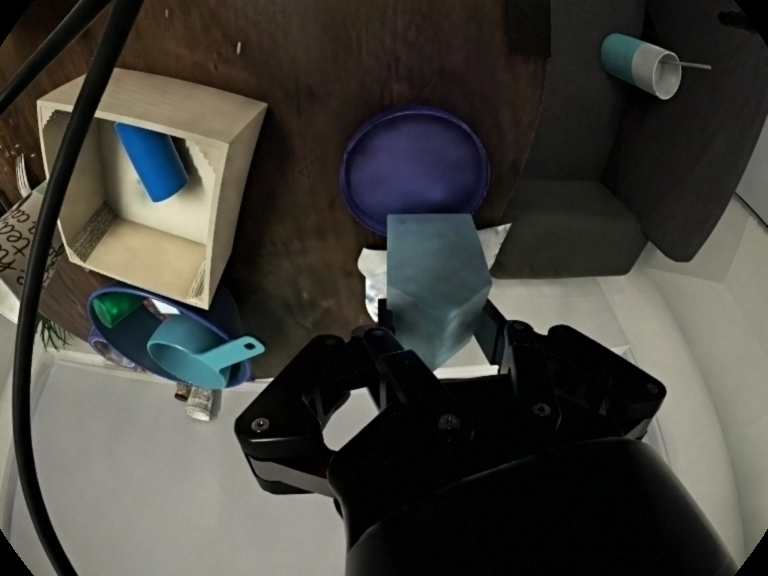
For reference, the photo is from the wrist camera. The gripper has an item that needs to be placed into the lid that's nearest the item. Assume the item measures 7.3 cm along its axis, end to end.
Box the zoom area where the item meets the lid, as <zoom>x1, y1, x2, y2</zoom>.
<zoom>230, 90, 620, 480</zoom>
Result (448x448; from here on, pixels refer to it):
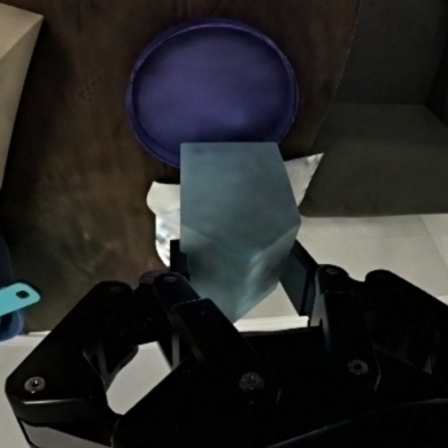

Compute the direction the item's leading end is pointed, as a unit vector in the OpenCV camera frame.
[-0.03, -0.76, 0.65]

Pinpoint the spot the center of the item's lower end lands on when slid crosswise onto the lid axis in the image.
(219, 132)

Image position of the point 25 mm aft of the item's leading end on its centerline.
(231, 212)

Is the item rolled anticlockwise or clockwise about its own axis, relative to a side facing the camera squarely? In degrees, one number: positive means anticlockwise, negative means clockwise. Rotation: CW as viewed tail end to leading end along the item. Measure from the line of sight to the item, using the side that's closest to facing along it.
-13

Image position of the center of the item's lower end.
(225, 178)

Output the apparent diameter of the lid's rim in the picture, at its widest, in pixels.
167

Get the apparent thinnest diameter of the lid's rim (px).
143

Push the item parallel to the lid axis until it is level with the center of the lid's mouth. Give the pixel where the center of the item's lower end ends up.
(220, 151)

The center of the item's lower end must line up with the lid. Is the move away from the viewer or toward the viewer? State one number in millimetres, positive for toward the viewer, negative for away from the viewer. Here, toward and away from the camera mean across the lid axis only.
31

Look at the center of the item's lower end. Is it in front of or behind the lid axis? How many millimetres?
31 mm behind

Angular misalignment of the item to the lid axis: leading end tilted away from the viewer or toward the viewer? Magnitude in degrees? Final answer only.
0 deg

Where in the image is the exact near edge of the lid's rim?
(196, 28)

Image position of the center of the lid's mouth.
(214, 107)

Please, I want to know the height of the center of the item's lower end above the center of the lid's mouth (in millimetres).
24

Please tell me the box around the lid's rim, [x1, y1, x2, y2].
[129, 26, 295, 171]
